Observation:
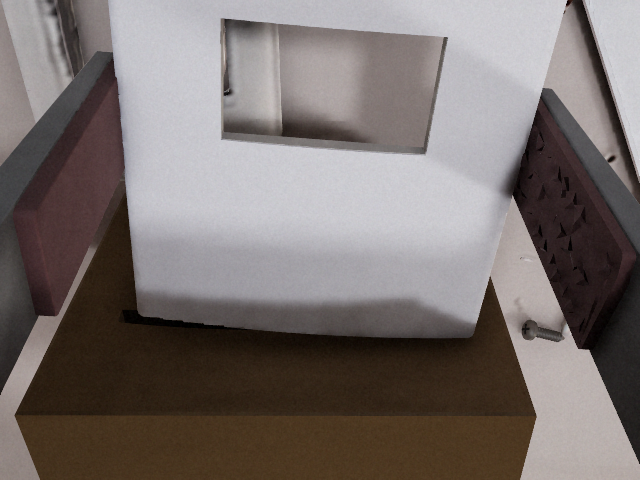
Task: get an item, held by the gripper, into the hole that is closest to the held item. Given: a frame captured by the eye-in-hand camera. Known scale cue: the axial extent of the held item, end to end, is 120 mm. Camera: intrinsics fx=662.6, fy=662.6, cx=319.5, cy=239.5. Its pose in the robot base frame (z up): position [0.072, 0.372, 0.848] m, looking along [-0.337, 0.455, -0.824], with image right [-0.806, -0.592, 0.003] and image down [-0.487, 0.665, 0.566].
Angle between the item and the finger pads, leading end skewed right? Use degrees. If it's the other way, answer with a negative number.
0

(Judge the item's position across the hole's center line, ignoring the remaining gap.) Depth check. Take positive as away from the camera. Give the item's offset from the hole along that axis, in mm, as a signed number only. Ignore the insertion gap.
-7

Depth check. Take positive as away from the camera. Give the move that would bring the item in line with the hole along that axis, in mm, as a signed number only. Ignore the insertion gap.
+7

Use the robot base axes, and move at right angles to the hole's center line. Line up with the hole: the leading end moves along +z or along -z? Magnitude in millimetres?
7 mm -z

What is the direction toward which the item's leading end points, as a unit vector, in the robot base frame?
[-0.53, 0.85, 0.01]

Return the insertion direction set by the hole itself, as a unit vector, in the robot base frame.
[-0.60, 0.80, 0.00]

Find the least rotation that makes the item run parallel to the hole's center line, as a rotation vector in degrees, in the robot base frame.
[0, 0, 5]

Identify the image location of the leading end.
(306, 326)

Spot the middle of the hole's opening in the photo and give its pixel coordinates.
(280, 319)

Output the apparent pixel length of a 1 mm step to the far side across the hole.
2.7

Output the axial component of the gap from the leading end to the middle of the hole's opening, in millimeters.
4

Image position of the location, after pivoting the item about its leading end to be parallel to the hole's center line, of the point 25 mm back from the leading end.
(304, 240)

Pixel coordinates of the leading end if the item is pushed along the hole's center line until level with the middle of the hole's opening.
(307, 337)

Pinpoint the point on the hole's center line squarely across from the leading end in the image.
(279, 308)
